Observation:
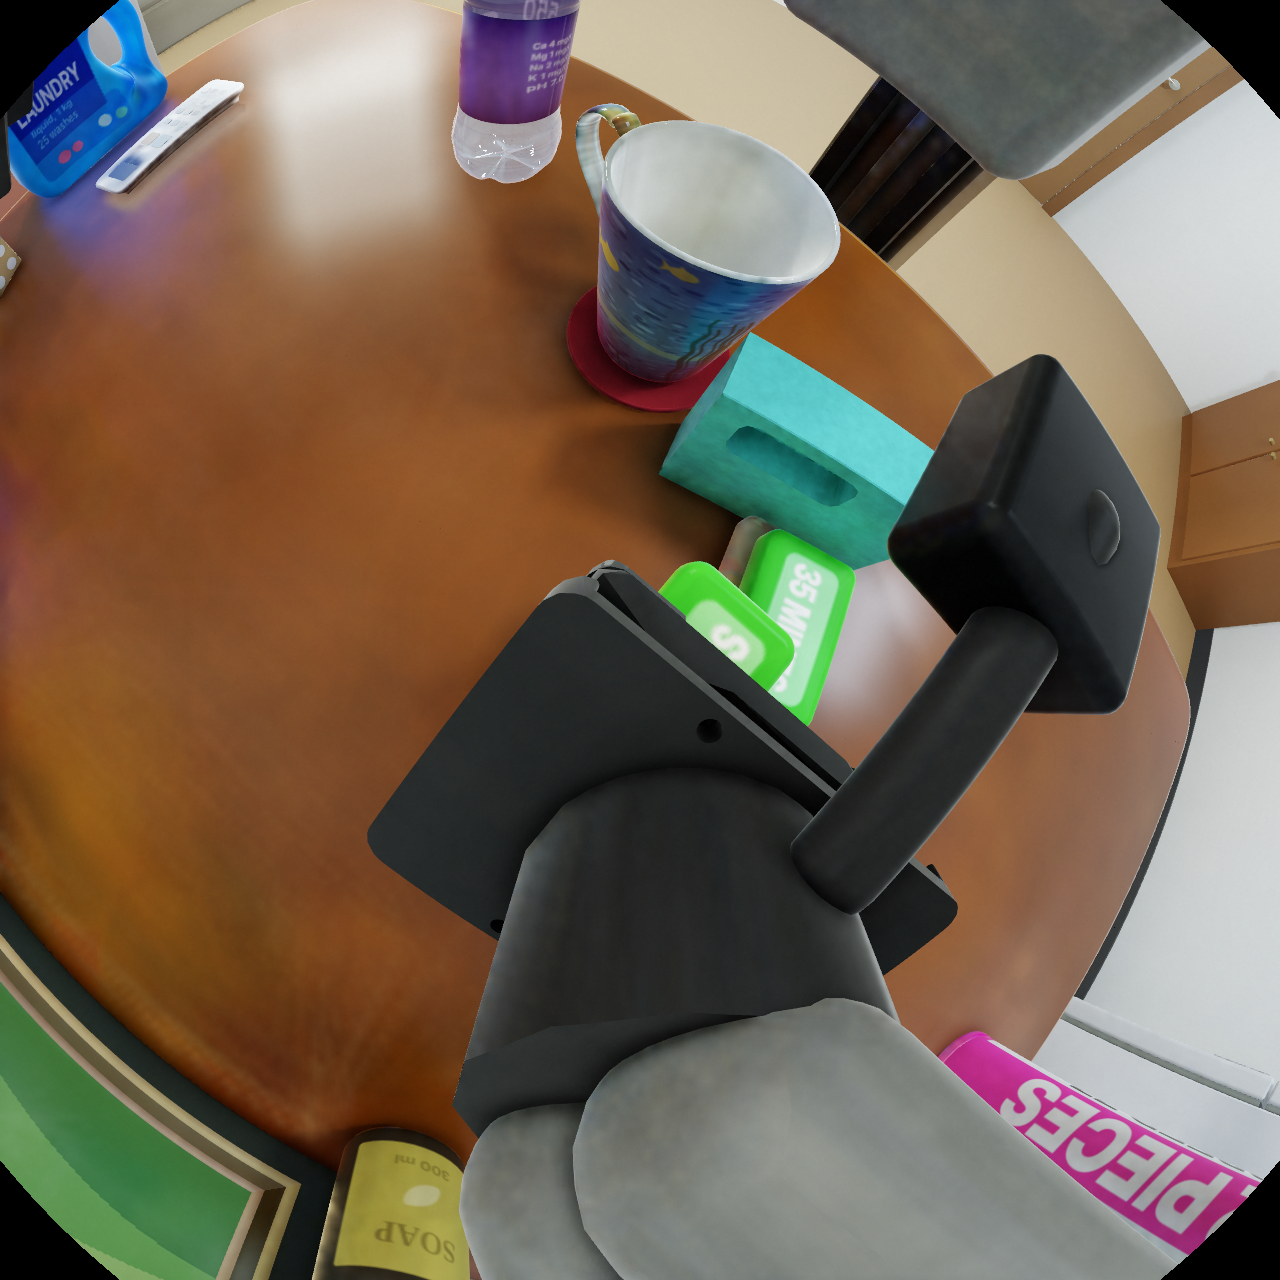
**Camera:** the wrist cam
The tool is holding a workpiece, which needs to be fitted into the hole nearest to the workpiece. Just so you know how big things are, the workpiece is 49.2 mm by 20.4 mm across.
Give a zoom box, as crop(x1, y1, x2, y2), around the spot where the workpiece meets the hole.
crop(570, 270, 1020, 720)
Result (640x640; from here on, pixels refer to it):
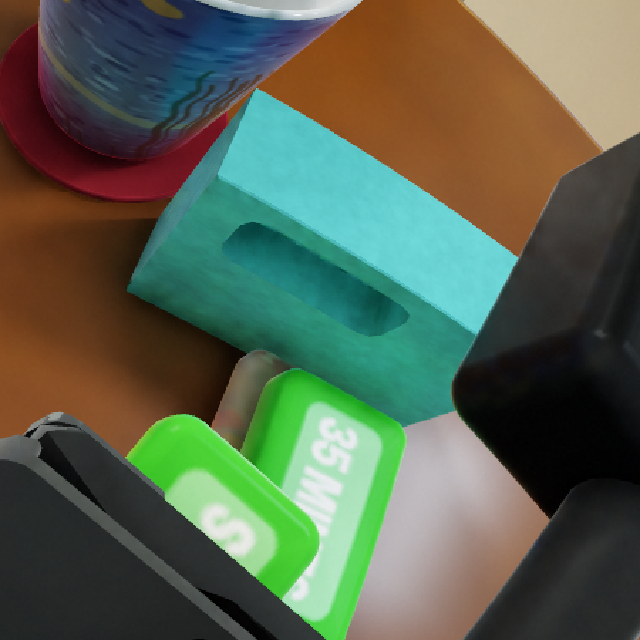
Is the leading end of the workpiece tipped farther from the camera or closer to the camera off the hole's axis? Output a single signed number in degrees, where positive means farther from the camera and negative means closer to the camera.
-7
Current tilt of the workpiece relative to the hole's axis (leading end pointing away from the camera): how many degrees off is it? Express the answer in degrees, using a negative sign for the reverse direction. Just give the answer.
-7
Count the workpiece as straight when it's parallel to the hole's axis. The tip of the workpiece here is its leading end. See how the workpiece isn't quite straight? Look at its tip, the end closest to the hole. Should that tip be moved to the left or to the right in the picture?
Left
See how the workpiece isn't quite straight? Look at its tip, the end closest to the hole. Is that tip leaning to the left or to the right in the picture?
Right
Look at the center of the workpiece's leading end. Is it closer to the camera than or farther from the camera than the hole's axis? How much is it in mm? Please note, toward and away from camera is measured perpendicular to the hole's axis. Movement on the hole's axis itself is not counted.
11.0 mm closer
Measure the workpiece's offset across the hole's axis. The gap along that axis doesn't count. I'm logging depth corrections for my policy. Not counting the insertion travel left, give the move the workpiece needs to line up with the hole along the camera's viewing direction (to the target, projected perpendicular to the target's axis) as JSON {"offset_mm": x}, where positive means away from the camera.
{"offset_mm": 11.0}
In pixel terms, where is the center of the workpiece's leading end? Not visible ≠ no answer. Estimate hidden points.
[252, 469]
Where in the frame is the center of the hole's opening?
[315, 282]
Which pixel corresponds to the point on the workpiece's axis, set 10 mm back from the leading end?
[226, 501]
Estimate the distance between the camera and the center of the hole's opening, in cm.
22.8 cm
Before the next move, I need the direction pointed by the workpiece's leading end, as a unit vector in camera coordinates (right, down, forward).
[0.64, -0.77, -0.01]
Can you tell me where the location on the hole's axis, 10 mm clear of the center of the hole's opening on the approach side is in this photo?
[305, 311]
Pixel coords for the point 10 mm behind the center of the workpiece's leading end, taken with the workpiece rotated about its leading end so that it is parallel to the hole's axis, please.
[237, 507]
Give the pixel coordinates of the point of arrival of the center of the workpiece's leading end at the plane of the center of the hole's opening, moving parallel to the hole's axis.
[326, 264]
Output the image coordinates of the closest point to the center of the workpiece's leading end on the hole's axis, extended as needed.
[243, 479]
